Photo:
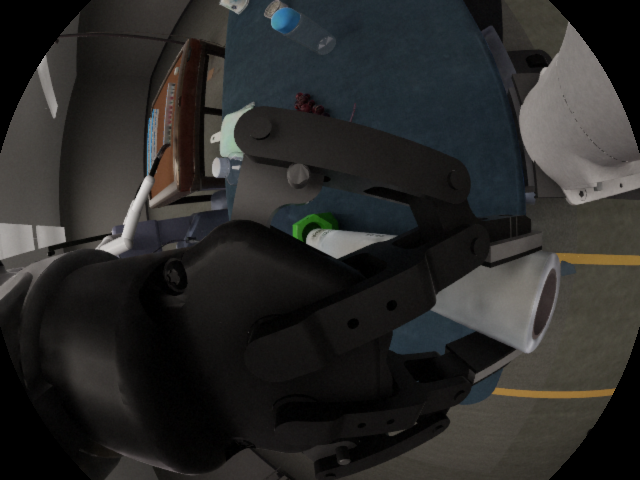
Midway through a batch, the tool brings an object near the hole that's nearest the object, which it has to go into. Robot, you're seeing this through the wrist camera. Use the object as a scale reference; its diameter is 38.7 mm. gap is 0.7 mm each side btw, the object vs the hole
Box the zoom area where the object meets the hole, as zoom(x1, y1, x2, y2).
zoom(290, 180, 390, 280)
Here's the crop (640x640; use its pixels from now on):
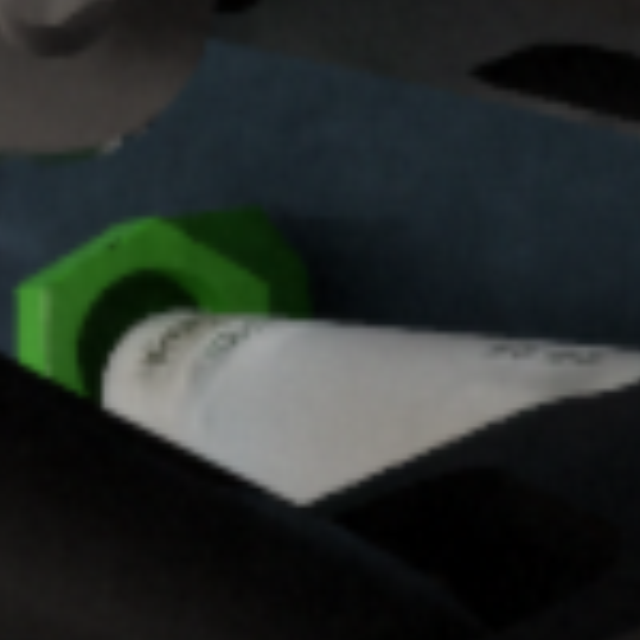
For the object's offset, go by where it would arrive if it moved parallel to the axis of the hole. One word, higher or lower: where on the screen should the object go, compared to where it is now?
higher
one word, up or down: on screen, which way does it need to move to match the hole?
up
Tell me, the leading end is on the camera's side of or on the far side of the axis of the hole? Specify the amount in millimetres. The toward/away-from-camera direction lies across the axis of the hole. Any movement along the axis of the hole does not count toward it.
Far side, 7 mm
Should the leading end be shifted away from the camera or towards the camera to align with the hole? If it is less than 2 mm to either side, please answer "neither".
Towards
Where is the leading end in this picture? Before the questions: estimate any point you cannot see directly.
[181, 393]
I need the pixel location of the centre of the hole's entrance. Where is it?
[160, 352]
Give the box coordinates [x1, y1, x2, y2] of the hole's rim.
[76, 266, 241, 438]
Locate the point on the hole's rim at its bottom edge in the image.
[144, 436]
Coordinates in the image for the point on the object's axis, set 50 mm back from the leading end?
[249, 412]
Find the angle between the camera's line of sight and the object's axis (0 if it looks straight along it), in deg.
17°
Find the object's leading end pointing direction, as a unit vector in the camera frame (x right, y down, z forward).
[-0.28, -0.07, 0.96]
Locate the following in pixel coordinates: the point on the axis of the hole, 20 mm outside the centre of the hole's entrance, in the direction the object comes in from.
[185, 356]
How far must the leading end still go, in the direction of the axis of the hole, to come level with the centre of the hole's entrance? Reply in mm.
Hard to tell from this far: probably 0 to 7 mm. A closer look would help.
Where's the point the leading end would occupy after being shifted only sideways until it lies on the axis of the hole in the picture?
[161, 352]
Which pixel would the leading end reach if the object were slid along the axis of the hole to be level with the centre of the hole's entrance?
[180, 392]
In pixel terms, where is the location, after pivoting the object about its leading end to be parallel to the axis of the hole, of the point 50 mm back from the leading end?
[253, 409]
